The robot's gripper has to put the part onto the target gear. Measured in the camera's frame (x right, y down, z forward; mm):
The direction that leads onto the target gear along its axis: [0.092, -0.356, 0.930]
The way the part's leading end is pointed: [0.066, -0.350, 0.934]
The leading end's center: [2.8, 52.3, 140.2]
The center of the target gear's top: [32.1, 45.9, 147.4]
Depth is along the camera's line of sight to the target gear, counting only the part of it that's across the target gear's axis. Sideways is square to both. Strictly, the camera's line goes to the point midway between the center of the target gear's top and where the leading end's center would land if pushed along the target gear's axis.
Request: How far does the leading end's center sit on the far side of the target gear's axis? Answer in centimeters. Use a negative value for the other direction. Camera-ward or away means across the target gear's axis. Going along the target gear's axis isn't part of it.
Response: 0.15

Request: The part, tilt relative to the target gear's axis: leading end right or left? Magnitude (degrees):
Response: left, 1.5°

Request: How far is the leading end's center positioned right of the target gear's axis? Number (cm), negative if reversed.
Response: -2.85

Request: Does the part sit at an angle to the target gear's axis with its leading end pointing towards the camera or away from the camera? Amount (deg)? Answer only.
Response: away, 0.3°
